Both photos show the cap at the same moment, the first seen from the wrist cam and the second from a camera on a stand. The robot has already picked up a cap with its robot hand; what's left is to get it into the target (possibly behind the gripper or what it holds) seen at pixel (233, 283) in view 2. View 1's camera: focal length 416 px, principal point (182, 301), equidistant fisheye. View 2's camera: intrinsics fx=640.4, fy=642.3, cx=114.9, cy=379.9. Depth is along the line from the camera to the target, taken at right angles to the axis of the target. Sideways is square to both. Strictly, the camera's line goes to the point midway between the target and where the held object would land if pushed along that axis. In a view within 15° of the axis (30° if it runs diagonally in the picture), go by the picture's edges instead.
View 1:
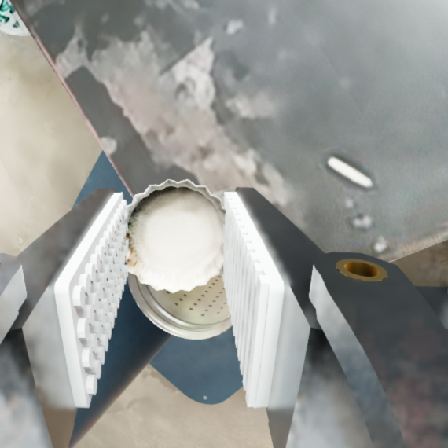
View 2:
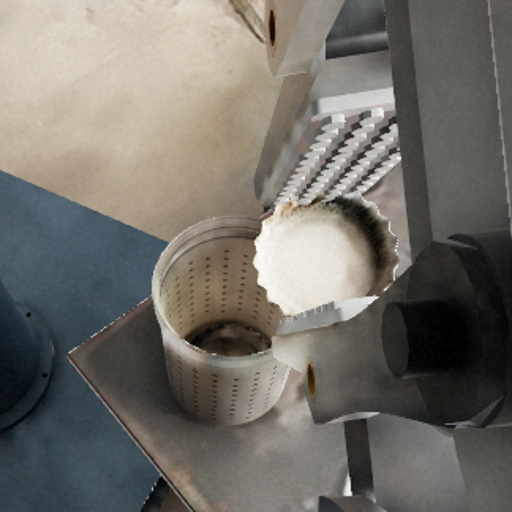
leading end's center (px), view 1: (175, 231)
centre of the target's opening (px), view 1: (182, 282)
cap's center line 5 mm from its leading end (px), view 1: (175, 237)
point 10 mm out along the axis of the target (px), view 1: (167, 296)
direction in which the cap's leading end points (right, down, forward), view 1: [0.00, -0.49, 0.87]
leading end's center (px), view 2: (319, 260)
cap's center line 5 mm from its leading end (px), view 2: (324, 256)
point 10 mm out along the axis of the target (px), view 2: (235, 260)
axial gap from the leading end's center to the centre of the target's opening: 7.7 mm
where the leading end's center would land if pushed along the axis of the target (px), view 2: (313, 278)
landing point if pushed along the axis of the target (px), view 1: (187, 223)
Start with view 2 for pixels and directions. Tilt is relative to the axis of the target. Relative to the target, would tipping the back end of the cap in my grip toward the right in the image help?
No
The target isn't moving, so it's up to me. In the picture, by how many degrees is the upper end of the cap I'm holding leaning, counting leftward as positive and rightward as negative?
-6.0°
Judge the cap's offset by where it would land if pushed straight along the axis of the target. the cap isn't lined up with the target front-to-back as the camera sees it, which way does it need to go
forward, toward the camera
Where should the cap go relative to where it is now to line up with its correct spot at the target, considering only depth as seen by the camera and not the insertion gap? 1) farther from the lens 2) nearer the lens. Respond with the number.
2
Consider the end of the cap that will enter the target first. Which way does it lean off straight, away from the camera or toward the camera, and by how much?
Away from the camera, 23.3°
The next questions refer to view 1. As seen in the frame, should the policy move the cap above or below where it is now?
Below
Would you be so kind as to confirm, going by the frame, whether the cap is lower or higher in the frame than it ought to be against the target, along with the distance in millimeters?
Higher, 12.1 mm
